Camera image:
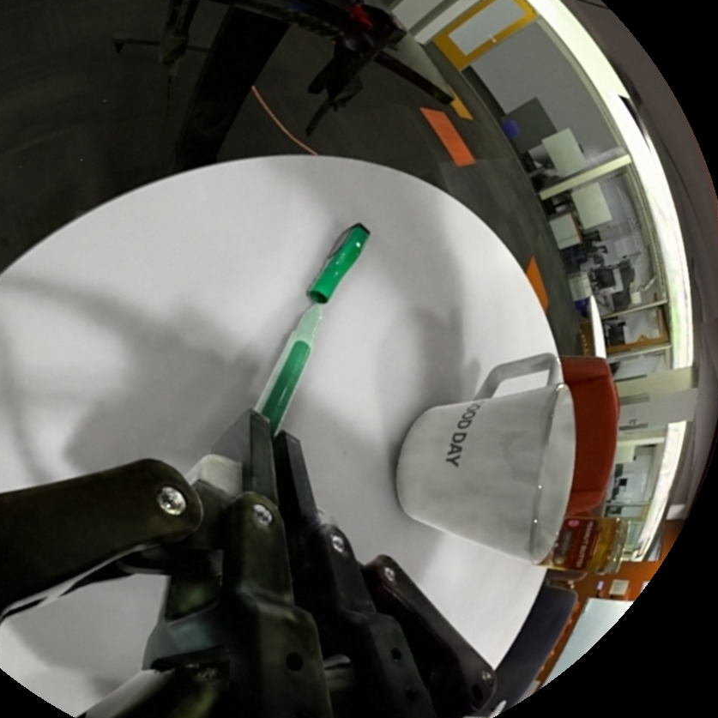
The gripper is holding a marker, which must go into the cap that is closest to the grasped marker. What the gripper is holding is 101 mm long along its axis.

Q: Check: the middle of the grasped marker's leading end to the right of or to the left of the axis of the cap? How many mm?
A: 1.4 mm right
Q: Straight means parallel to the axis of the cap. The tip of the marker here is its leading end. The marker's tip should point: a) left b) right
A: b
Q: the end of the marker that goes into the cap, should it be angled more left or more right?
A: right
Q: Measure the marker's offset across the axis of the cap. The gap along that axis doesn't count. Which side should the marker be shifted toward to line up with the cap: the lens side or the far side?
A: the far side
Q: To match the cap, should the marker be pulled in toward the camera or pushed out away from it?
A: Pushed out
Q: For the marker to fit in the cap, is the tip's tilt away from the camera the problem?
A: Yes
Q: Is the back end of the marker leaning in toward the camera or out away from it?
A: toward
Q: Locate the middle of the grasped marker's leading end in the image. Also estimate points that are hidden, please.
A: (321, 298)
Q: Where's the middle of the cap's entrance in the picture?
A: (318, 297)
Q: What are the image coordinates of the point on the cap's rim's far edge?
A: (316, 301)
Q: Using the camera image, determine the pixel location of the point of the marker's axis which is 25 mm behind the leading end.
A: (303, 338)
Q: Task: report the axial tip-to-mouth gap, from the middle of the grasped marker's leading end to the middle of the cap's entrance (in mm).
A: 0.9
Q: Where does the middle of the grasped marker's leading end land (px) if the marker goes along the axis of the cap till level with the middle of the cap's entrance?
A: (322, 296)
